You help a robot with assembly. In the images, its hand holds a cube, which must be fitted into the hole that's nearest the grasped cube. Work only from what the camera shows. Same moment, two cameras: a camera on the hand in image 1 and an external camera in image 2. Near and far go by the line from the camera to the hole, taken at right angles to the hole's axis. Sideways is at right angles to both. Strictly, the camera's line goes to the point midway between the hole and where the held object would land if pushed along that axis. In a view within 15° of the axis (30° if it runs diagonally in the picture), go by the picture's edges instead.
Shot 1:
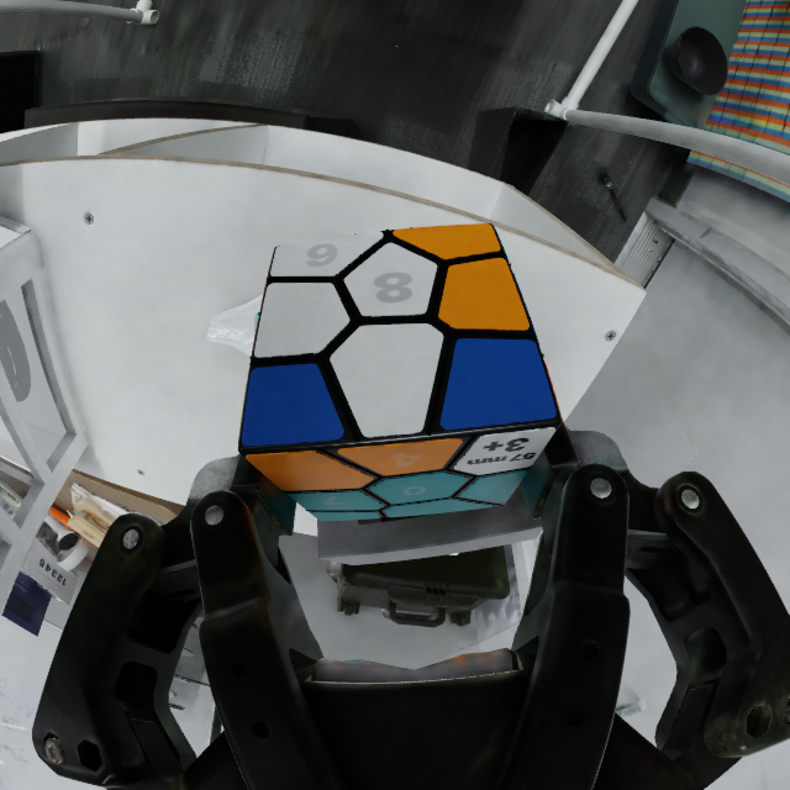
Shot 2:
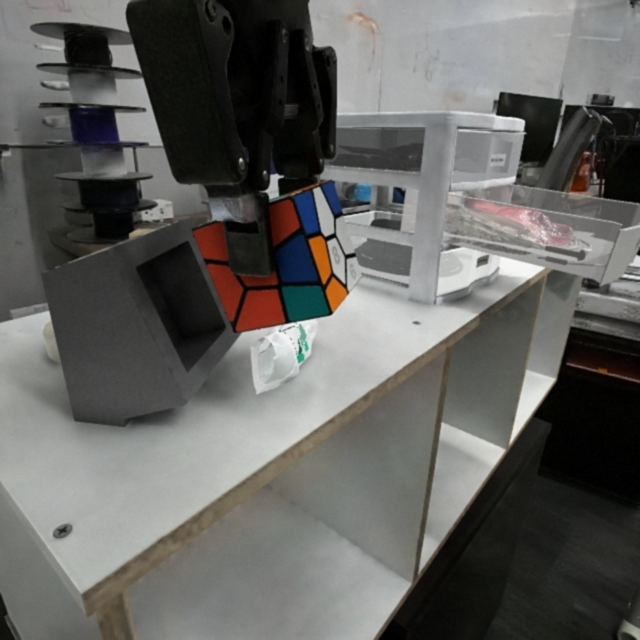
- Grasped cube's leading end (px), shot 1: (404, 430)
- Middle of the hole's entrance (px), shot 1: (422, 443)
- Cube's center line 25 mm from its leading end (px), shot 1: (399, 391)
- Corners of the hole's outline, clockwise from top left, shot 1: (351, 395), (480, 368), (509, 500), (358, 525)
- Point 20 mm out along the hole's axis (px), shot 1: (412, 425)
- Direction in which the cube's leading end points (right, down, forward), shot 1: [0.08, 0.50, 0.86]
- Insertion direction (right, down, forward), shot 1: [0.26, 0.47, 0.85]
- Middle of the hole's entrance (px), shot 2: (187, 302)
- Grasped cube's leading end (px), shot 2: (239, 267)
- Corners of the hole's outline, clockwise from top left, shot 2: (135, 267), (188, 240), (226, 327), (187, 373)
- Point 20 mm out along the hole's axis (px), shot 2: (217, 293)
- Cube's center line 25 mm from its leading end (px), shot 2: (278, 256)
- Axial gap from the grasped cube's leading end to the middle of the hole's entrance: 39 mm
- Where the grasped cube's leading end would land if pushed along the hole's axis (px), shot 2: (179, 285)
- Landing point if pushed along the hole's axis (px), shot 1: (427, 466)
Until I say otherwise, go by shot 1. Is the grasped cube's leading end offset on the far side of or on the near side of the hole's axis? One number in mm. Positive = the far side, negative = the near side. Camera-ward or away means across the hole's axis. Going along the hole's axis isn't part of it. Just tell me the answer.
-10
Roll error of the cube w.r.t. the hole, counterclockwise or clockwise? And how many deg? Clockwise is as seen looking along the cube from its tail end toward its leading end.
Clockwise, 1°
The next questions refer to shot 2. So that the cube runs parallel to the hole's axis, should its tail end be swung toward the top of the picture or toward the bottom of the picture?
Up
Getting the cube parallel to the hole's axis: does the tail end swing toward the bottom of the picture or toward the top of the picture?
Up
